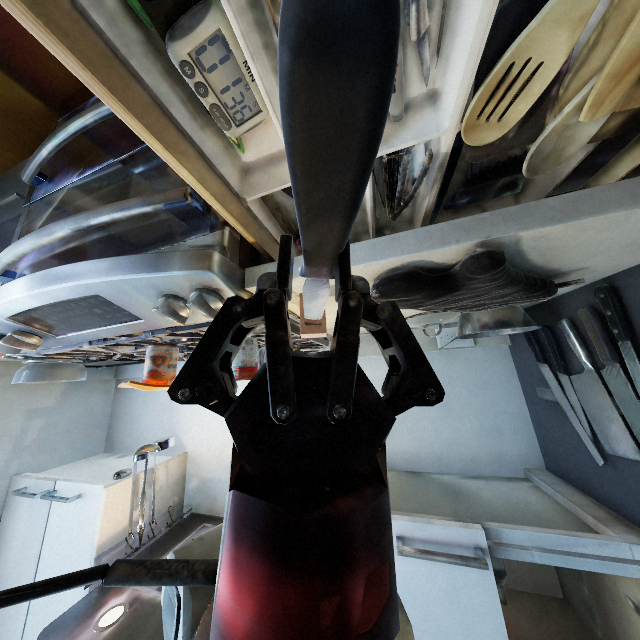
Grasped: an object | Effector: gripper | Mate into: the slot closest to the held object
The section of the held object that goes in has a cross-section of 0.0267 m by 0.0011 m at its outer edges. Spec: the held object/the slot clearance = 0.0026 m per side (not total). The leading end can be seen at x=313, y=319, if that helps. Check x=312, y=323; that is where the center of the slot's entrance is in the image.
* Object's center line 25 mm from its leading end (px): x=313, y=315
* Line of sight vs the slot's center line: 14°
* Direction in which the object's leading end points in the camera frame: [-0.05, 0.24, 0.97]
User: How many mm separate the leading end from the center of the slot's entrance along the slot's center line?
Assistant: Unclear when looking along the axis: roughly 46 to 83 mm. A look from the side would help.
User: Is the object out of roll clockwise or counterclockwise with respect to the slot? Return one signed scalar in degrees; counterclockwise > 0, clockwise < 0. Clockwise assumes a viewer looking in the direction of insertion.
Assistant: -5
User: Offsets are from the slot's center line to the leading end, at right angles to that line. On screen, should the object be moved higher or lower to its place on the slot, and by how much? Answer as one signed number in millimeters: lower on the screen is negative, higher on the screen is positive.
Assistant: +6 mm
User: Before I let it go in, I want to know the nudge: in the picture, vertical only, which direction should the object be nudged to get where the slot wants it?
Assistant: Up
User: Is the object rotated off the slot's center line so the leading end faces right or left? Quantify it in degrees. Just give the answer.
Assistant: 1° left
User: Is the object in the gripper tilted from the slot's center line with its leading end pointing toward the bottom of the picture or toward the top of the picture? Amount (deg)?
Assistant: 1° up
